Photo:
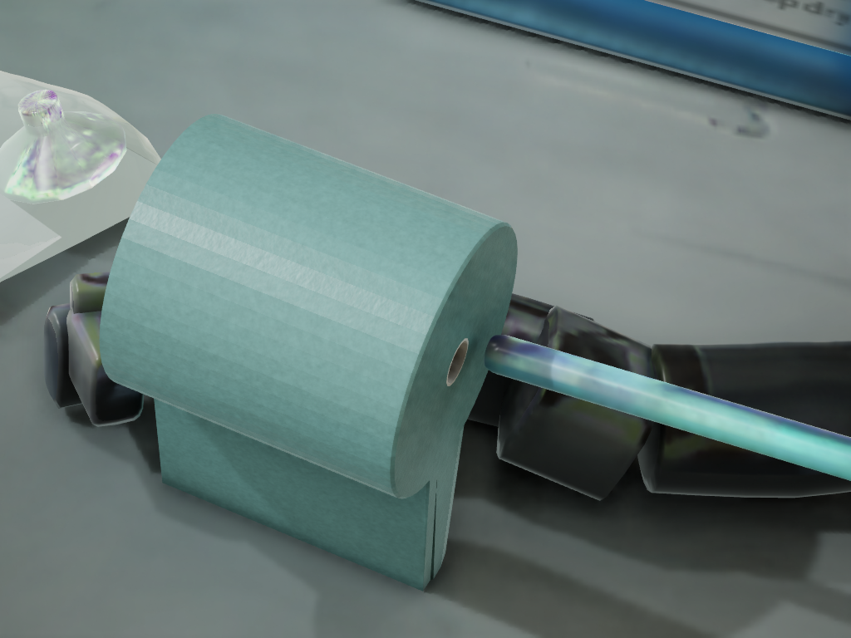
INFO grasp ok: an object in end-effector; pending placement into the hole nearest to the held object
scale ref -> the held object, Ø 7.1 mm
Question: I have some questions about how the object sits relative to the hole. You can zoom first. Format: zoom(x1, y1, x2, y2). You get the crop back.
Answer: zoom(370, 240, 640, 510)
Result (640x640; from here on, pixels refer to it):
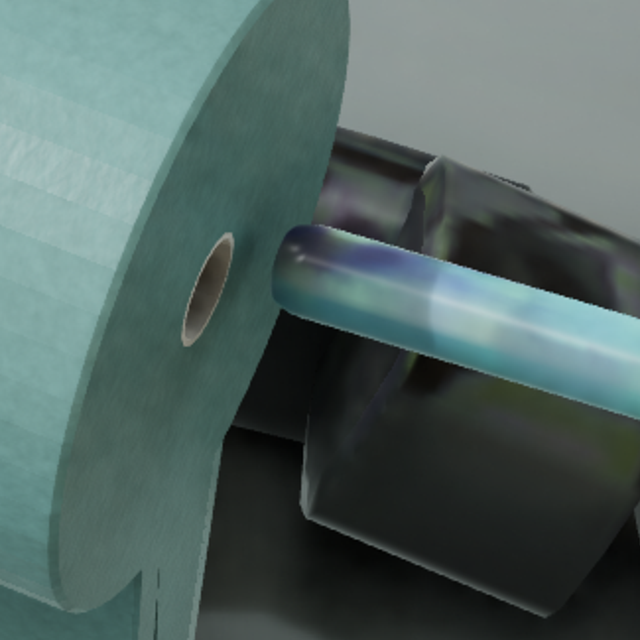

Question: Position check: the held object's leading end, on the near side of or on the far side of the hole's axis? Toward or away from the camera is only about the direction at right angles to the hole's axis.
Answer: far side

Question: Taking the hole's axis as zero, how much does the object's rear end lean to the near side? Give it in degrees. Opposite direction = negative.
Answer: 4.3

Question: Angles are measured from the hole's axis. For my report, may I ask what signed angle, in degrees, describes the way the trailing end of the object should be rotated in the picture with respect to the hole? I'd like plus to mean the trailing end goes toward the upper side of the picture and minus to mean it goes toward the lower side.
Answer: -4.5°

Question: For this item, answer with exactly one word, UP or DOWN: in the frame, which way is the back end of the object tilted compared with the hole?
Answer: UP
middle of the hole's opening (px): [207, 289]
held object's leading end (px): [283, 262]
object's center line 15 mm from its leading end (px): [467, 317]
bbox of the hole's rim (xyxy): [184, 238, 230, 340]
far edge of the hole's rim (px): [219, 294]
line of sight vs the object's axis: 73.0°
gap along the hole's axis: 3 mm
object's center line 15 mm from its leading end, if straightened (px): [465, 334]
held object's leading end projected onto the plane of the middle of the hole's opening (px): [246, 248]
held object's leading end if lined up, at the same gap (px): [245, 304]
